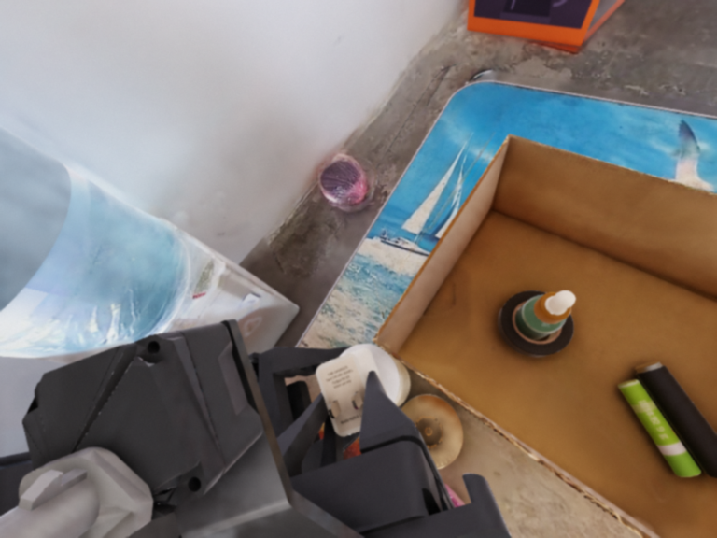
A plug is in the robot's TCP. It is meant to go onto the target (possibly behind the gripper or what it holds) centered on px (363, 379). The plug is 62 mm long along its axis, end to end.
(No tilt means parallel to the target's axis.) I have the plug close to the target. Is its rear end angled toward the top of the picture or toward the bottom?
Bottom
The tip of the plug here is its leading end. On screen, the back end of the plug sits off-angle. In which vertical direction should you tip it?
Up
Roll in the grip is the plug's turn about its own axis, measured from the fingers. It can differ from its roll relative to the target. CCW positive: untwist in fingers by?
-2°
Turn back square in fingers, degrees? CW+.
+2°
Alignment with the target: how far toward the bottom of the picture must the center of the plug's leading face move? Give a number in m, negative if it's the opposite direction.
0.000
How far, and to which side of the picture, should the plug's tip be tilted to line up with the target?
2° to the right
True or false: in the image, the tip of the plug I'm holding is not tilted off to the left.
False
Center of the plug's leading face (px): (362, 379)
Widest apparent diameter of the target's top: 75 px
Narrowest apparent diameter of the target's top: 68 px
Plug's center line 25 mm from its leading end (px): (354, 386)
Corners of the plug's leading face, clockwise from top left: (335, 359), (368, 345), (390, 401), (355, 415)
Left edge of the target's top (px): (329, 380)
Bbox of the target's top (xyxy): [330, 343, 399, 419]
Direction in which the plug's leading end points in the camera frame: [0.20, 0.19, 0.96]
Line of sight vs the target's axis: 13°
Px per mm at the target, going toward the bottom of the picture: 1.5
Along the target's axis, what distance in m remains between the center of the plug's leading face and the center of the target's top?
Unclear when looking along the axis: probably 0.000 to 0.020 m. A look from the side would help.
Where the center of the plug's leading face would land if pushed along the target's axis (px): (363, 380)
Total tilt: 11°
